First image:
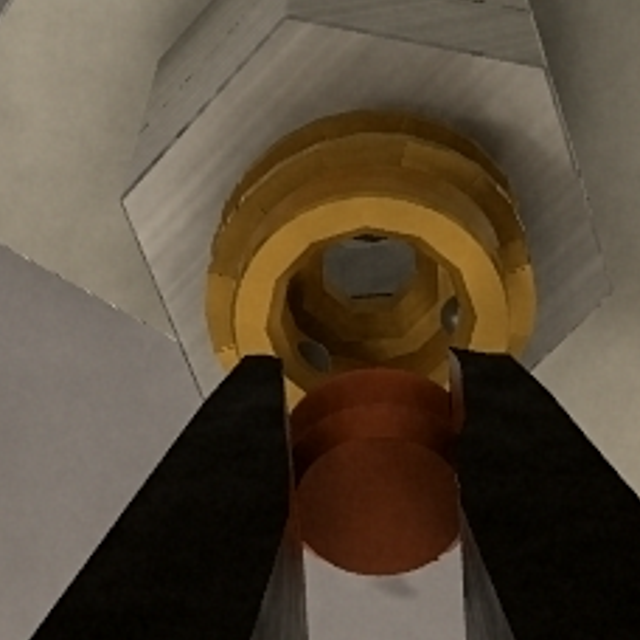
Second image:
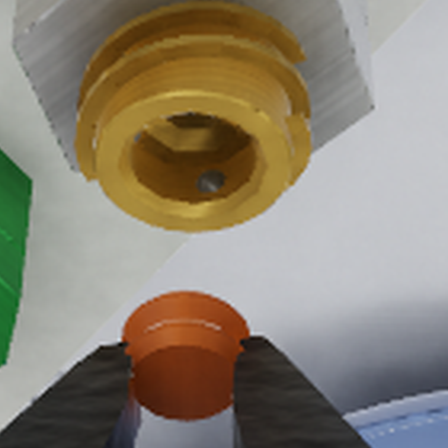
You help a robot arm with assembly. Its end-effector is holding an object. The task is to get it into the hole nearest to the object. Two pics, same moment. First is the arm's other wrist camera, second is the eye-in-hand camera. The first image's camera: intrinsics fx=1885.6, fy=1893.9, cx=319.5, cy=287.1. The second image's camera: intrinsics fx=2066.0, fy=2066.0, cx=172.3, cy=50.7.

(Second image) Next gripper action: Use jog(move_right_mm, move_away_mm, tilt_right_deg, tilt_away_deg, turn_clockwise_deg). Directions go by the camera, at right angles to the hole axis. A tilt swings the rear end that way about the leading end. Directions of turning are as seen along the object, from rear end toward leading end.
jog(0.2, -2.0, 0, 4, 0)
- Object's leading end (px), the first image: [377, 439]
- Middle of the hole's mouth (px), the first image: [371, 323]
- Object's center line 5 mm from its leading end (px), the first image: [379, 487]
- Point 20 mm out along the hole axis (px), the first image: [374, 470]
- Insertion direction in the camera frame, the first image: [0.01, -0.43, 0.90]
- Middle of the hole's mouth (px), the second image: [192, 165]
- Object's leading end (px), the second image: [186, 328]
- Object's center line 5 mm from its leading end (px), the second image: [185, 367]
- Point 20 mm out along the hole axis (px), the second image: [188, 318]
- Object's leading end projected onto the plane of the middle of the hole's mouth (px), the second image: [190, 179]
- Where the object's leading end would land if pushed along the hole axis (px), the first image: [373, 298]
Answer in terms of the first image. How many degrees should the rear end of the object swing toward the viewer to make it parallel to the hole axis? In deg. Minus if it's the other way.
4
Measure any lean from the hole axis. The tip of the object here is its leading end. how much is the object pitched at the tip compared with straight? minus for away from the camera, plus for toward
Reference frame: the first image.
+4°
